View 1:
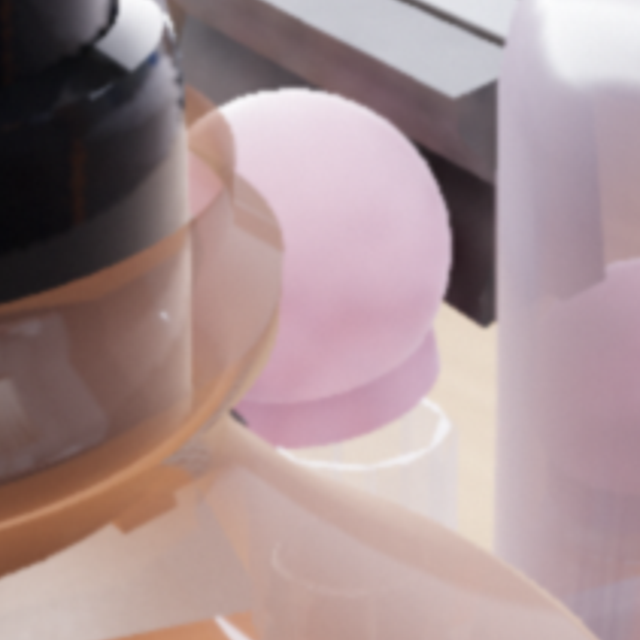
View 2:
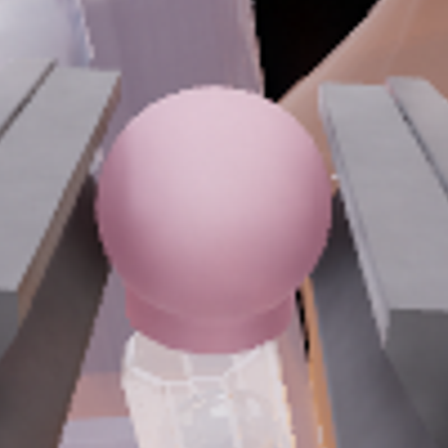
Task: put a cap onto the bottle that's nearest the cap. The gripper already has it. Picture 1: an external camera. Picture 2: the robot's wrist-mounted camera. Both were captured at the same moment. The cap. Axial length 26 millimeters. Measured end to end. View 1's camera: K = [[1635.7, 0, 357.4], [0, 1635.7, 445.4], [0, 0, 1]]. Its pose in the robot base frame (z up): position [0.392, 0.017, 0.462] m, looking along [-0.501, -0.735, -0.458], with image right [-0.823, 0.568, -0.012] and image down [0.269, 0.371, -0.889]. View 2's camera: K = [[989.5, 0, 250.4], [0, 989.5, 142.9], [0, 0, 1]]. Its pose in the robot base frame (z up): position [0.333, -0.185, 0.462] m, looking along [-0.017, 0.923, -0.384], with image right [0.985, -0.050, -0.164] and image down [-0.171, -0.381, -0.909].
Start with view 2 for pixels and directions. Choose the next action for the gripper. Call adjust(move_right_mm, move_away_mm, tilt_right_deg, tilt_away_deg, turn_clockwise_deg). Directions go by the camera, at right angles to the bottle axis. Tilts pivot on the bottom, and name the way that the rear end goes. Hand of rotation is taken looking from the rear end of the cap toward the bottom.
adjust(-2.1, 0.3, -13, 3, 0)

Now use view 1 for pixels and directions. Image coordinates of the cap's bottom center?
[329, 385]

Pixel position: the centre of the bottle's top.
[351, 424]

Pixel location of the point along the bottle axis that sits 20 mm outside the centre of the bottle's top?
[347, 203]

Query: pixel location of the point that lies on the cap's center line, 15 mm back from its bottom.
[287, 228]

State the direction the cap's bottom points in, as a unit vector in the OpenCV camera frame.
[0.22, 0.82, 0.53]

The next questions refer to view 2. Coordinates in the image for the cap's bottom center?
[208, 305]

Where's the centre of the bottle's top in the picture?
[197, 339]

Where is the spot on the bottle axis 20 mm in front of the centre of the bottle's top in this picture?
[163, 185]

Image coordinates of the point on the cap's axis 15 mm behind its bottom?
[215, 187]

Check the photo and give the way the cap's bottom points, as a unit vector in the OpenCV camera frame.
[-0.06, 0.91, 0.41]

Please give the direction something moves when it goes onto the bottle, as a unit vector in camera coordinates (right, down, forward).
[0.16, 0.91, 0.38]

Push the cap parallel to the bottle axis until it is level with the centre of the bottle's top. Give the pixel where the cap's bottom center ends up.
[215, 336]

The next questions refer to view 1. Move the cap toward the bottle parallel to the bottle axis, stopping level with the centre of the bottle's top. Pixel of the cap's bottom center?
[330, 430]

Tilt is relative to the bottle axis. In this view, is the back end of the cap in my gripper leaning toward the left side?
Yes

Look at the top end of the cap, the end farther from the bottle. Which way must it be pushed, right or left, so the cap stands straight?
Right

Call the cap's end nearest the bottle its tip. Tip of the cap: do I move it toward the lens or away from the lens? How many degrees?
Toward the lens, 6°

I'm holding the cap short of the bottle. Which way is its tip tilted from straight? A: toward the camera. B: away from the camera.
B
